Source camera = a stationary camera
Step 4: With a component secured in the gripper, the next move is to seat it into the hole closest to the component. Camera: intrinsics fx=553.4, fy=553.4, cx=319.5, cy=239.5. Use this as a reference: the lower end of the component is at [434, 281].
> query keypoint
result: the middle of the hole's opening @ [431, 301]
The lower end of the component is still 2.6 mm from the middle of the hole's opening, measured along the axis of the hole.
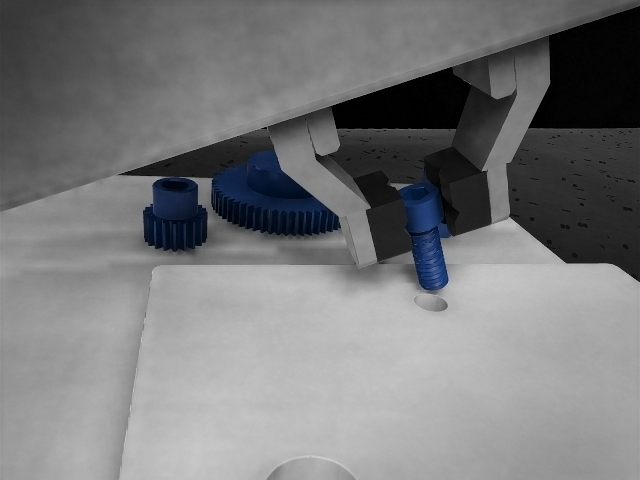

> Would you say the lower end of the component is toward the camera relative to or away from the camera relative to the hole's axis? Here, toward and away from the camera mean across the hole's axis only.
Away
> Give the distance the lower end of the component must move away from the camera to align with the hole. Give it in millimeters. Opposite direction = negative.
-7
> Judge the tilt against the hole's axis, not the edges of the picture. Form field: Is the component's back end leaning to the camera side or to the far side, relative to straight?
The back end leans 10° to the camera side.
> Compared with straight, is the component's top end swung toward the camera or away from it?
The top end is swung toward the camera.
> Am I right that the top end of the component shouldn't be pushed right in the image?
No
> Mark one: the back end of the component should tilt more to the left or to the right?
right
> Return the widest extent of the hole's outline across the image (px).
34
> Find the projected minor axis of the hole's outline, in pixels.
16
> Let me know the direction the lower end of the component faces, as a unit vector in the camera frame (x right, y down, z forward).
[0.28, 0.84, 0.47]
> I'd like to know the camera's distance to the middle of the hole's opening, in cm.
15.6 cm
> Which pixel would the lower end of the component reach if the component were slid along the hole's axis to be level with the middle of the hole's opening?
[432, 289]
